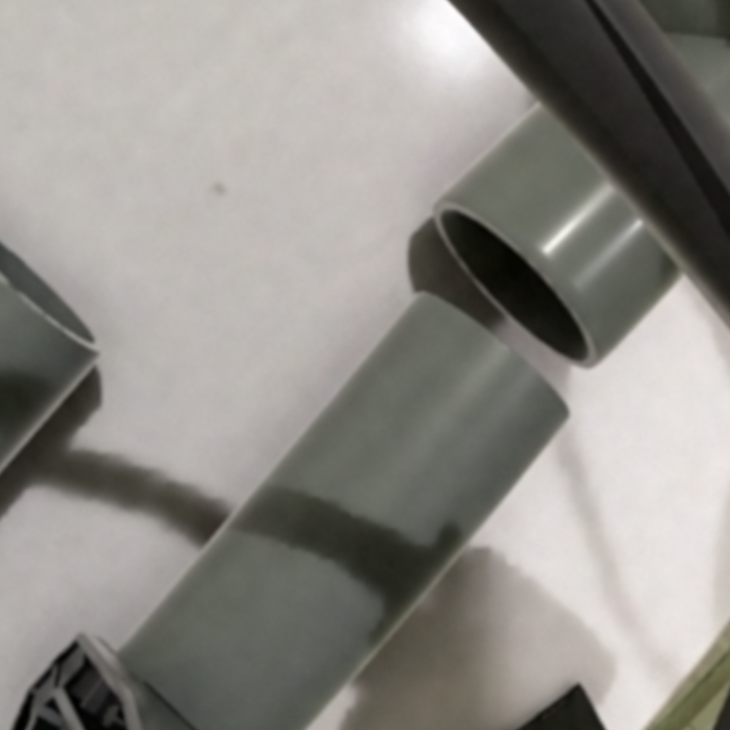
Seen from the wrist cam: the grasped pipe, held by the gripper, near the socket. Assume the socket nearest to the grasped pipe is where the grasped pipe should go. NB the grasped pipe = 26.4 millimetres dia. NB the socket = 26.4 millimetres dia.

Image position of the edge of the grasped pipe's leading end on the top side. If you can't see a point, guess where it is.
[417, 292]
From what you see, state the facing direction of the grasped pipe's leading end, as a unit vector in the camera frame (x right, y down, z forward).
[0.64, -0.76, 0.10]
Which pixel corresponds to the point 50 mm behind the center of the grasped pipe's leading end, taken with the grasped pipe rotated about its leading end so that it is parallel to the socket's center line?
[219, 612]
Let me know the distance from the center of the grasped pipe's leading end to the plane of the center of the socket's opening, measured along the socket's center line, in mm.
9.1 mm
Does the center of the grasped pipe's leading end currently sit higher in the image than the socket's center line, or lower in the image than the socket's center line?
Lower
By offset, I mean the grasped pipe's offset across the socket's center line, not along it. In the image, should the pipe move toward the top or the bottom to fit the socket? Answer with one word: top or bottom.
top
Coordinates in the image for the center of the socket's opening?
[514, 285]
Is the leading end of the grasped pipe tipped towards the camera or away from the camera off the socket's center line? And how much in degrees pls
Towards, 2 degrees
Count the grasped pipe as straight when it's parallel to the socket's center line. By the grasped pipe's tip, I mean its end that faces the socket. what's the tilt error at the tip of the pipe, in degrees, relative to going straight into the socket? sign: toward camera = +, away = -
+2°
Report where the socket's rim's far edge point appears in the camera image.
[499, 302]
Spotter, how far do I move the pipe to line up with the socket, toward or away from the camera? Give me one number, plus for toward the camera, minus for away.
-1.9 mm
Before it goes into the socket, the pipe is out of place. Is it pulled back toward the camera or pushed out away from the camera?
Pulled back
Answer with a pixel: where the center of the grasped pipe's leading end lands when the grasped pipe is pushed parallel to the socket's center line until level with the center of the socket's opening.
[541, 308]
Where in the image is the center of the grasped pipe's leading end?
[494, 354]
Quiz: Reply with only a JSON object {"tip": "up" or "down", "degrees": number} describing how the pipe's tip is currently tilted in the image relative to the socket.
{"tip": "up", "degrees": 7}
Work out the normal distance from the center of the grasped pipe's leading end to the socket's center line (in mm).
5.2 mm
